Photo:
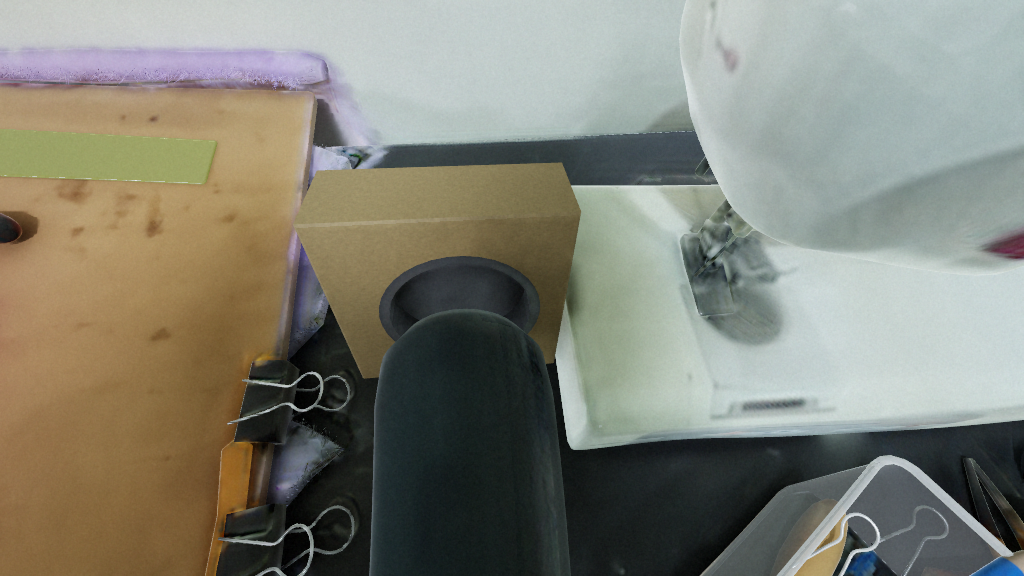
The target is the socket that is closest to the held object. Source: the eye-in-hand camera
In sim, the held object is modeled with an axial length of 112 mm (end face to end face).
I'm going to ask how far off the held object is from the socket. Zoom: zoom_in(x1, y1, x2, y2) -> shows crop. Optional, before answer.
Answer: zoom_in(80, 66, 590, 576)
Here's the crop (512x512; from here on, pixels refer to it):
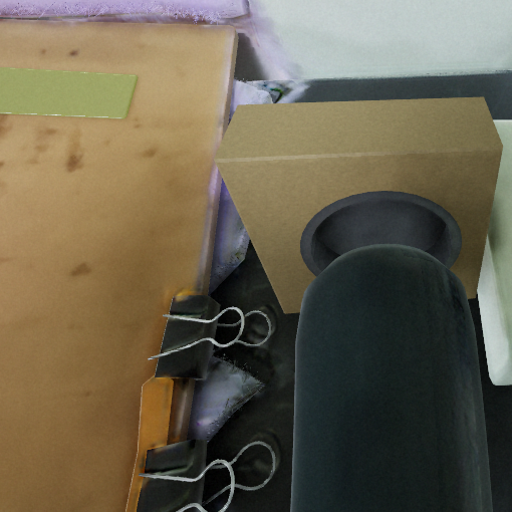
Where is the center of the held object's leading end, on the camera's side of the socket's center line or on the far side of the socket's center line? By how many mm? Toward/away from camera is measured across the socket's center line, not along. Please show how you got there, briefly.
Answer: Leading end at [385, 281], socket at [383, 250]
Gap along the axis ≈ 19.0 mm
Pushed straight in, it lands at [383, 239]
Its miss has a component of 11.2 px towards the camera
Scale that way ≈ 1.77 px/mm
Offset = 11.2 / 1.77 = 6.3 mm
Answer: camera's side, 6.3 mm
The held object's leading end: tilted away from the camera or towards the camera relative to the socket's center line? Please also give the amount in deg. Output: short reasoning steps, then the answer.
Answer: Leading end at [385, 281]
50 mm back along its center line: [388, 446]
If it were straight, that would be at [390, 446]
The difference has a component of 0.2 px away from the camera
At about 1.2 px/mm, that's 0.2 / 1.2 = 0.2 mm
Its tail end leans asin(0.2 / 50) = 0° that way
Answer: 0°
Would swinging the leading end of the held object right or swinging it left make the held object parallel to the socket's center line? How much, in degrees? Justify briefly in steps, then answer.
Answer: Leading end at [385, 281]
50 mm back along its center line: [388, 446]
If it were straight, that would be at [390, 446]
The difference has a component of 2.2 px left
At about 4.08 px/mm, that's 2.2 / 4.08 = 0.5 mm
Its tail end leans asin(0.5 / 50) = 1° that way, so its leading end points right
Answer: left, 1°
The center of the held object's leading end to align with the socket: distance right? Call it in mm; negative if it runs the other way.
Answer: -0.4
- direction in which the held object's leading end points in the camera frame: [-0.10, -0.72, 0.69]
